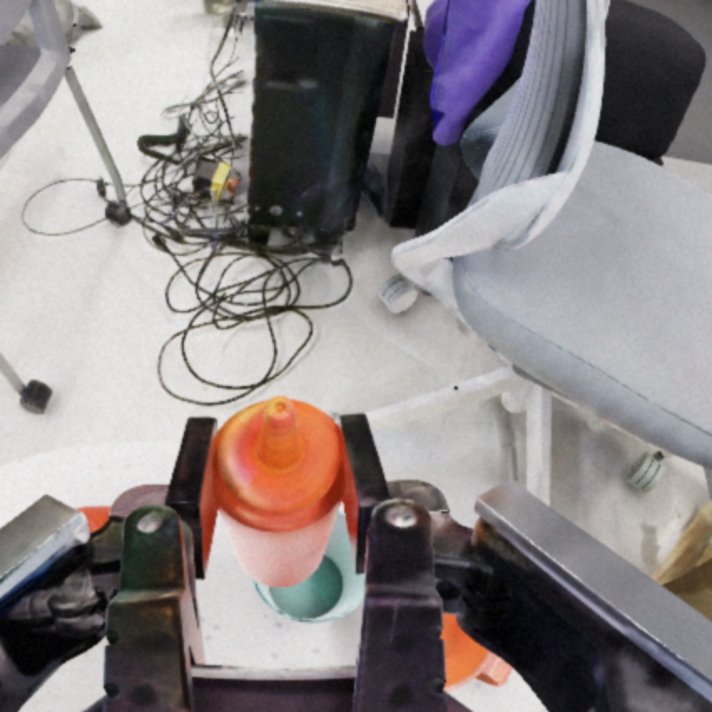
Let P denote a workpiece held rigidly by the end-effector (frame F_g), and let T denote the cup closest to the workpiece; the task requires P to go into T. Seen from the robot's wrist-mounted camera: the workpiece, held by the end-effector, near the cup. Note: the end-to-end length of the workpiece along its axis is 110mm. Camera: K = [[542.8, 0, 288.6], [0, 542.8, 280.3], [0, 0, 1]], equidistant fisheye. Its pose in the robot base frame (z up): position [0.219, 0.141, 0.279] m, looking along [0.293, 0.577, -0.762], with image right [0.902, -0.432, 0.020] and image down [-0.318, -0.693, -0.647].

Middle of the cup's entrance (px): [314, 563]
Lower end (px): [279, 544]
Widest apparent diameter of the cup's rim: 121 px
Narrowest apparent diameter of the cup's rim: 110 px
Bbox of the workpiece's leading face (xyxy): [234, 502, 324, 587]
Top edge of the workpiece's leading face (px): [279, 502]
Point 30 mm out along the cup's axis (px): [319, 547]
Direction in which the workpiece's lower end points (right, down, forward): [-0.04, 0.61, 0.79]

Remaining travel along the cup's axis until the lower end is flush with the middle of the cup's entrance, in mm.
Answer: Hard to tell when looking along the axis: about 0 to 13 mm. A look from the side would help.
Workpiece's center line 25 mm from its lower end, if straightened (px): [279, 528]
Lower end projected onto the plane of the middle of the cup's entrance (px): [279, 547]

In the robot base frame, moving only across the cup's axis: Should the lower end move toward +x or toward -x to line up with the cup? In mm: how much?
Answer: 9.0 mm +x

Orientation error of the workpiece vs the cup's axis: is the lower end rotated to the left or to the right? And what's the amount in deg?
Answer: 1° left

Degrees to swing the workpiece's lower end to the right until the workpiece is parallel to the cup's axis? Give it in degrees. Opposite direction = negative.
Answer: 1

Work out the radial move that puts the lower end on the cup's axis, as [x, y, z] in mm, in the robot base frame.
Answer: [9.0, -11.8, 0.0]

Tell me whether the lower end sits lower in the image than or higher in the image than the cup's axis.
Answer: Higher

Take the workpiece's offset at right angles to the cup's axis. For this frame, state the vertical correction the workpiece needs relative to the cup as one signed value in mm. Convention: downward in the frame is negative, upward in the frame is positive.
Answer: -6.7 mm

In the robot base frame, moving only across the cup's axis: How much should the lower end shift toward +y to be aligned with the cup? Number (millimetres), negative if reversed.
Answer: -11.8

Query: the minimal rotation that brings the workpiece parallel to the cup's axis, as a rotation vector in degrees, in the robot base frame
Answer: [-3, 0, 0]

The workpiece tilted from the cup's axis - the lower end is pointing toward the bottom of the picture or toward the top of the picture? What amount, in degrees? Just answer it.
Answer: 3° up
